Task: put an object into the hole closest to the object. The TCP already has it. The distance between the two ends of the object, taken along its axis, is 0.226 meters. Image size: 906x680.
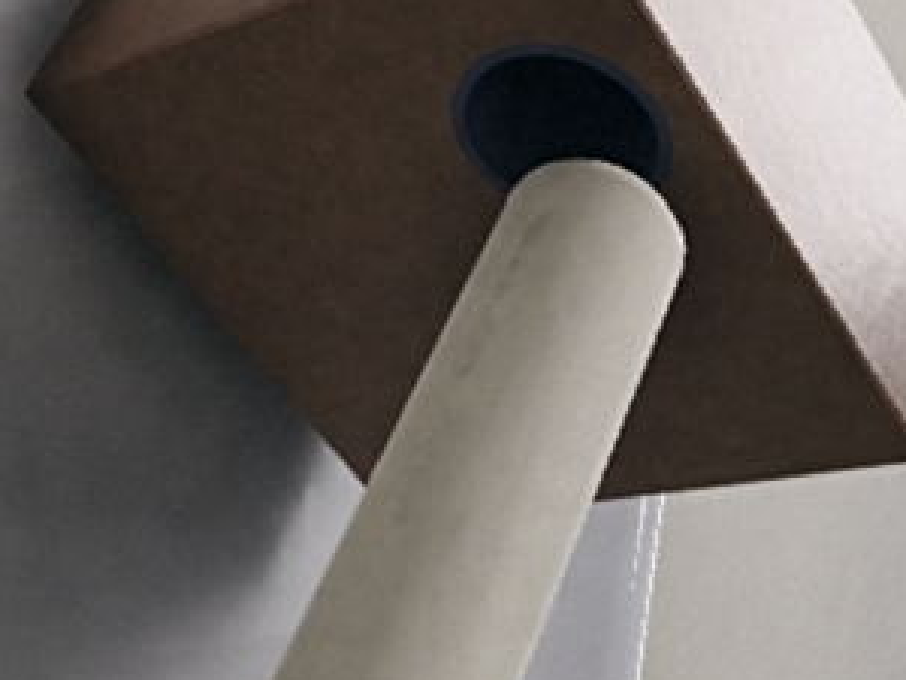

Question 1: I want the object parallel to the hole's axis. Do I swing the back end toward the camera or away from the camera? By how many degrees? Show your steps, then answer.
Leading end at (602, 216)
30 mm back along its center line: (471, 513)
If it were straight, that would be at (503, 529)
The difference has a component of 4.1 px toward the camera
At about 8.26 px/mm, that's 4.1 / 8.26 = 0.5 mm
Its back end leans asin(0.5 / 30) = 1° that way, so its leading end points away from the camera
=> Away, 1 deg

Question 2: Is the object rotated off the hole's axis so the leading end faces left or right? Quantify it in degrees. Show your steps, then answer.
Leading end at (602, 216)
30 mm back along its center line: (471, 513)
If it were straight, that would be at (503, 529)
The difference has a component of 35.2 px left
At about 15.15 px/mm, that's 35.2 / 15.15 = 2.3 mm
Its back end leans asin(2.3 / 30) = 4° that way, so its leading end points right
=> Right, 4 deg

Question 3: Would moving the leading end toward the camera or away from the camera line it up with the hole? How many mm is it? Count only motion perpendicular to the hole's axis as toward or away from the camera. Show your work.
Leading end at (602, 216), hole at (560, 134)
Gap along the axis ≈ 6.0 mm
Pushed straight in, it lands at (619, 163)
Its miss has a component of 9.6 px away from the camera
Scale that way ≈ 9.04 px/mm
Offset = 9.6 / 9.04 = 1.1 mm
=> Toward, 1.1 mm

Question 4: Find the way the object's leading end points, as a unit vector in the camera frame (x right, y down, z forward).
[0.40, -0.68, 0.62]

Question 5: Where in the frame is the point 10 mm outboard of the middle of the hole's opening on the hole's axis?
(529, 223)

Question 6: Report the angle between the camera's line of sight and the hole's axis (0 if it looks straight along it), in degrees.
45 deg

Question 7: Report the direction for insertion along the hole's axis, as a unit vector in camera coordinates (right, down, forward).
[0.33, -0.71, 0.62]

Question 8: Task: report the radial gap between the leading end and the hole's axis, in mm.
5.2 mm
